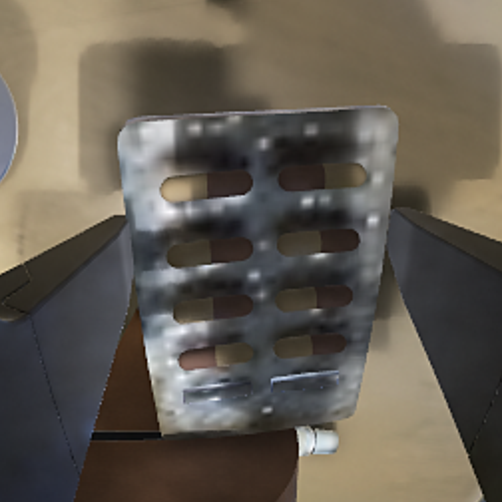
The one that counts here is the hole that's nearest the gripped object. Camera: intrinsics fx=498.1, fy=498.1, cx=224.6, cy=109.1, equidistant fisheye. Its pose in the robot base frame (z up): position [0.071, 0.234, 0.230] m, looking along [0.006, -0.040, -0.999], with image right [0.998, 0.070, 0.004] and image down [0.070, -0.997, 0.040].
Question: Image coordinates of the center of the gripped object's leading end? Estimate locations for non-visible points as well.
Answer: [259, 431]
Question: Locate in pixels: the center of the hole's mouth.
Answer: [138, 437]
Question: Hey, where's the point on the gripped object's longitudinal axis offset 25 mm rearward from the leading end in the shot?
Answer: [261, 380]
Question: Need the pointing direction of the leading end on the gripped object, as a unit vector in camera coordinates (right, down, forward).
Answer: [0.03, 0.95, 0.30]
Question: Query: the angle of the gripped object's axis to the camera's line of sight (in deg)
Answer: 36
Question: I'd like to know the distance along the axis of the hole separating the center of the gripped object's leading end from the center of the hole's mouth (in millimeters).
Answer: 2.1
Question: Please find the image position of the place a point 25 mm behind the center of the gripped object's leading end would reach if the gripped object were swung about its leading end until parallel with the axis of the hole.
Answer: [259, 366]
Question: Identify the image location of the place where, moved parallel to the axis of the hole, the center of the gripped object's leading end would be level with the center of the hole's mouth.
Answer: [259, 436]
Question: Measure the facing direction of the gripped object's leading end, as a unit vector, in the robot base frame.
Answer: [0.10, -0.96, -0.26]
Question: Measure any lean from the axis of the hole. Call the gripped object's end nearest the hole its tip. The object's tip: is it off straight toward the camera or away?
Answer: Away, by 15°.
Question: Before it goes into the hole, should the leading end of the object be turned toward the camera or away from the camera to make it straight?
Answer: toward
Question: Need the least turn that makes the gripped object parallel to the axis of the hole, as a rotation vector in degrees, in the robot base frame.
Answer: [-15, -2, 0]
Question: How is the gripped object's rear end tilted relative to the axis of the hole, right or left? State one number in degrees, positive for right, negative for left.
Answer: -1
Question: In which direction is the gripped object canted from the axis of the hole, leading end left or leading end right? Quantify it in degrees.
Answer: 1° right
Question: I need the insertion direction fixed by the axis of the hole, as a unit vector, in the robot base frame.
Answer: [0.11, -0.99, 0.00]
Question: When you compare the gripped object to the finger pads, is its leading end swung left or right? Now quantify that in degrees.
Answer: 1° right
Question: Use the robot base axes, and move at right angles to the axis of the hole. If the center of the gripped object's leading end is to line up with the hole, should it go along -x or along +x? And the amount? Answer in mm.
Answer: 37.4 mm -x
